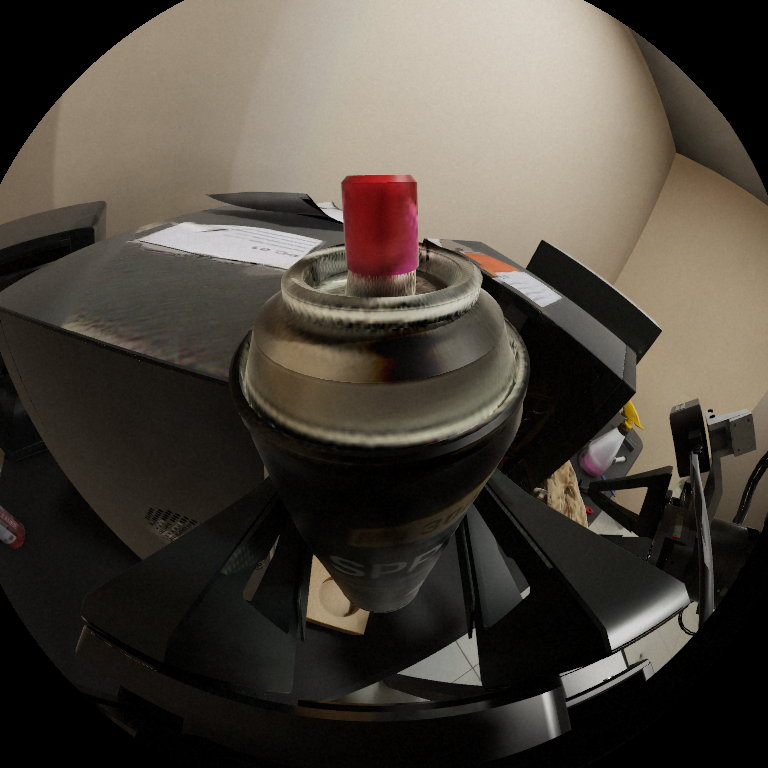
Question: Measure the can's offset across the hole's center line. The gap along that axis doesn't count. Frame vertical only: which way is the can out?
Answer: Toward the bottom
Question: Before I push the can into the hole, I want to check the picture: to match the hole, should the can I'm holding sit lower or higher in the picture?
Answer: higher
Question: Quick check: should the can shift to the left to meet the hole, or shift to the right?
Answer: It should shift to the right.
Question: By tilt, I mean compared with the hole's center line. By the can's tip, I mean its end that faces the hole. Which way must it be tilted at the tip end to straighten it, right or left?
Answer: left
